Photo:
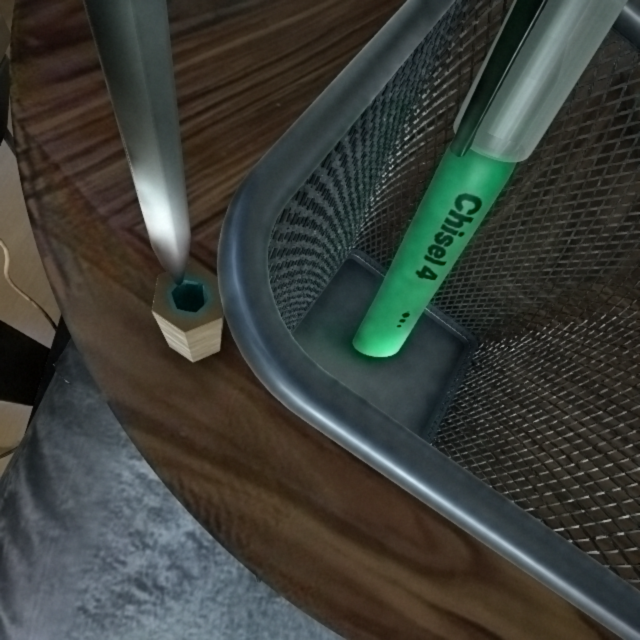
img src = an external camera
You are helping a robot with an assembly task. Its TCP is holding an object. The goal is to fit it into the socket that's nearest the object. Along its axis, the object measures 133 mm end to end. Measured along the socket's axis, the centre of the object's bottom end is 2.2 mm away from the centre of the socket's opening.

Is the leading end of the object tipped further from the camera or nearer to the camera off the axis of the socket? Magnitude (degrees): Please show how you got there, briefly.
If it were straight, the object would be seen about 22° from end-on
It's seen about 27° from end-on
Its top leans 27 - 22 = 5° further from the camera, so its leading end points nearer to the camera
Answer: 5° nearer

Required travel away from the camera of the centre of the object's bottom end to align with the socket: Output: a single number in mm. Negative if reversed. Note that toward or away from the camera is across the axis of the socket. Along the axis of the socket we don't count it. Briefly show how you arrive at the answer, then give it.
Leading end at [178, 283], socket at [190, 296]
Gap along the axis ≈ 2.2 mm
Pushed straight in, it lands at [179, 286]
Its miss has a component of 10.9 px further from the camera
Scale that way ≈ 3.56 px/mm
Offset = 10.9 / 3.56 = 3.1 mm
Answer: -3.1
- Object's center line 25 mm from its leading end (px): [168, 227]
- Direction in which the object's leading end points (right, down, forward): [-0.24, 0.37, 0.90]
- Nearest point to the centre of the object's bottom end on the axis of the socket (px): [189, 293]
